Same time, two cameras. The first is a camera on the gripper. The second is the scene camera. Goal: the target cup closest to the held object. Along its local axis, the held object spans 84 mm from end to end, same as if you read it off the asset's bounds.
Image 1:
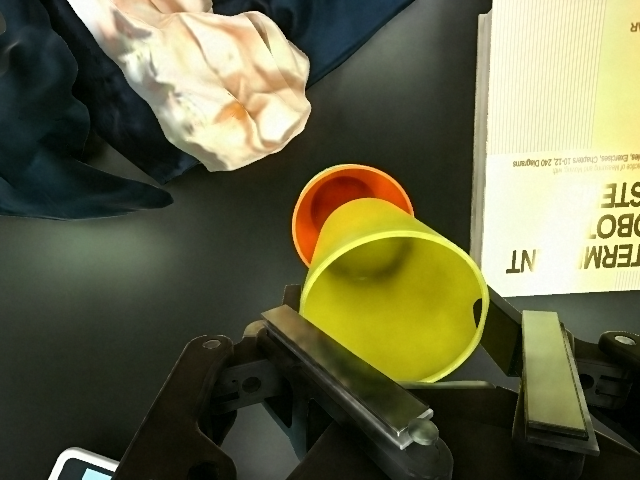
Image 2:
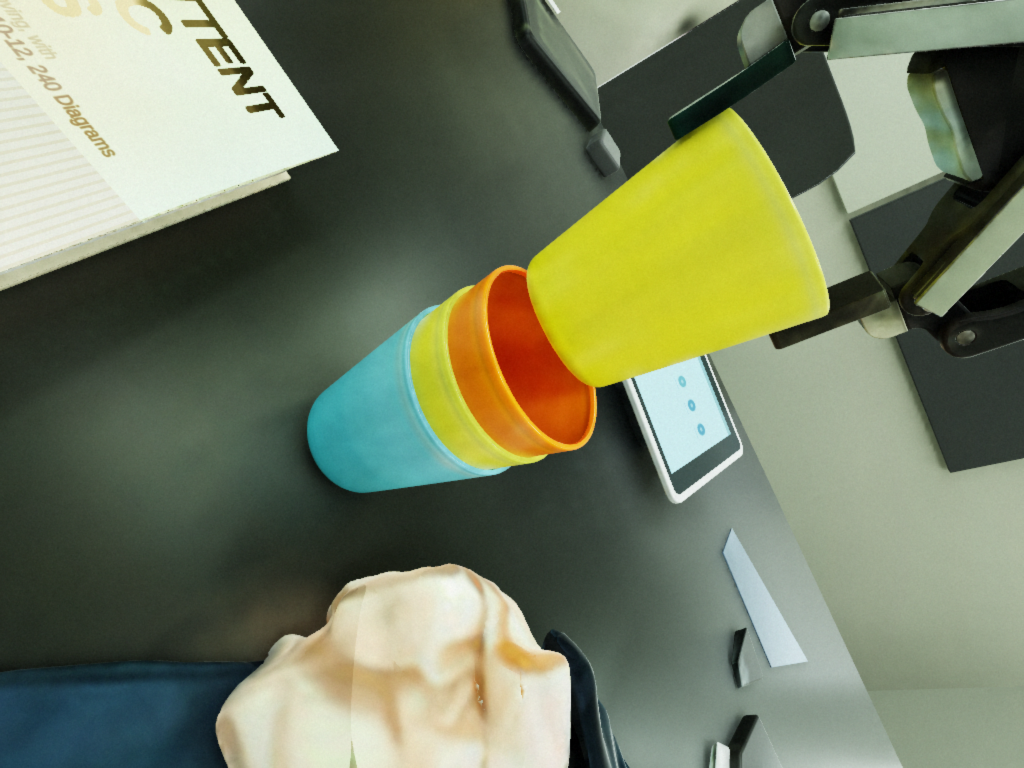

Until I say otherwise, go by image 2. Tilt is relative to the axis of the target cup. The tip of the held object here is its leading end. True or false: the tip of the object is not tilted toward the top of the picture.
True
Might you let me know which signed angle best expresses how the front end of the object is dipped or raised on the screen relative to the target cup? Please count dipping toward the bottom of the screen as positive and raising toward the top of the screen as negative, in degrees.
+4°
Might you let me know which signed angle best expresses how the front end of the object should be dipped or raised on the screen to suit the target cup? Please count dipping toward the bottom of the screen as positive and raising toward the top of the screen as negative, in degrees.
-4°
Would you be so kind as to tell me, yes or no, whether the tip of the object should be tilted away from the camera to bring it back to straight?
Yes
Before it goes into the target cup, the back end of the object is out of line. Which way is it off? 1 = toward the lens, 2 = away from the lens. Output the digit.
2
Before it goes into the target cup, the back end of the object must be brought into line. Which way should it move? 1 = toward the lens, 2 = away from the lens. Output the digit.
1
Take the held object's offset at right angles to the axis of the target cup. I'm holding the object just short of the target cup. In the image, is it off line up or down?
up
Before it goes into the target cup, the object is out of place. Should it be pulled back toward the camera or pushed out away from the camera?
Pulled back
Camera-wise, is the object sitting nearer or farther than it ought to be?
farther
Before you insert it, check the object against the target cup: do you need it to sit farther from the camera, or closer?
Closer
